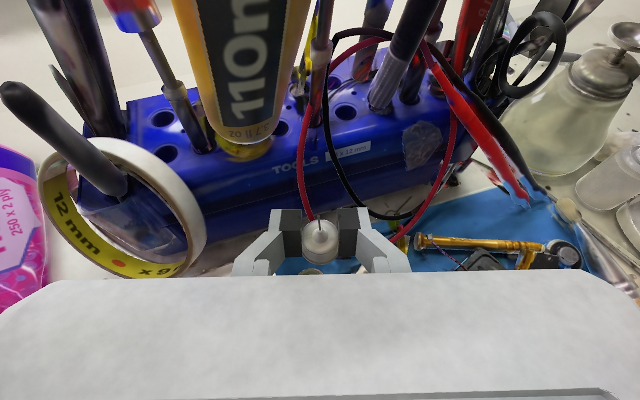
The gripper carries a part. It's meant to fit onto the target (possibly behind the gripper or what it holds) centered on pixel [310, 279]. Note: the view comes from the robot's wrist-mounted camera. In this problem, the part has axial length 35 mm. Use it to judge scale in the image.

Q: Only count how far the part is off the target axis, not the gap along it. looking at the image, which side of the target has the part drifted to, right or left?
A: right
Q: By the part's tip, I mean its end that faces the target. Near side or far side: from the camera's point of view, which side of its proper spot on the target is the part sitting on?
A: Far side
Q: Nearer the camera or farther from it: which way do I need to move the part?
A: Nearer the camera.
